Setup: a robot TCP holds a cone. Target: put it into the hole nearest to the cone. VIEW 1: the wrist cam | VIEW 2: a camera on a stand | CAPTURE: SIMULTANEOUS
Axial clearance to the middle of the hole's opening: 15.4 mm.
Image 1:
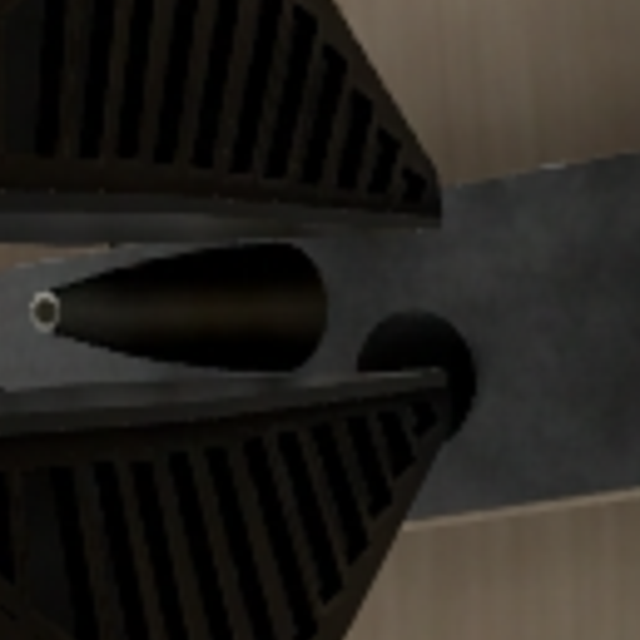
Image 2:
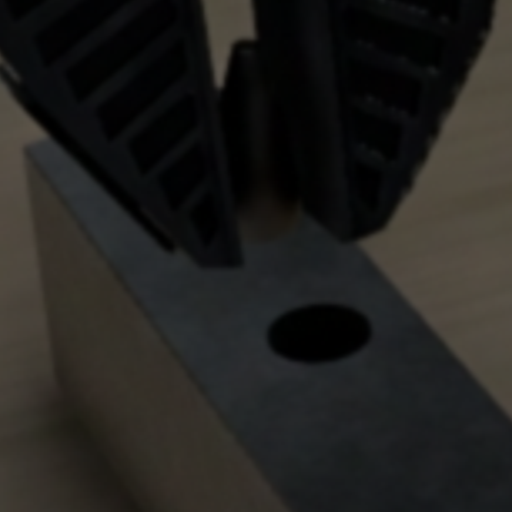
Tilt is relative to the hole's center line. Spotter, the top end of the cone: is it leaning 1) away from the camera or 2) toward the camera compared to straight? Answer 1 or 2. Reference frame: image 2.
2
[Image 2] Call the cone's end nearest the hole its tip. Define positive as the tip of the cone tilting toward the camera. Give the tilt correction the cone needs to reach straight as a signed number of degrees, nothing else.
5
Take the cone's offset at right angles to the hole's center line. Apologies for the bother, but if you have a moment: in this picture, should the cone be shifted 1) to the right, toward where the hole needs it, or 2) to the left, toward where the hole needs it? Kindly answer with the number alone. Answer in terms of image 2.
1
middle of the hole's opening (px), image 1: (414, 380)
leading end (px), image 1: (278, 307)
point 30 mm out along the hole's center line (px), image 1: (125, 391)
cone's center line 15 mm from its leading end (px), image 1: (108, 310)
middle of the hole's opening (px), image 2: (318, 333)
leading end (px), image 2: (254, 215)
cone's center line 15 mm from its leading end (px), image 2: (247, 89)
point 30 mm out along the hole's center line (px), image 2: (299, 76)
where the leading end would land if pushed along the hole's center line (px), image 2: (265, 343)
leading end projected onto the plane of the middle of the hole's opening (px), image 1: (416, 307)
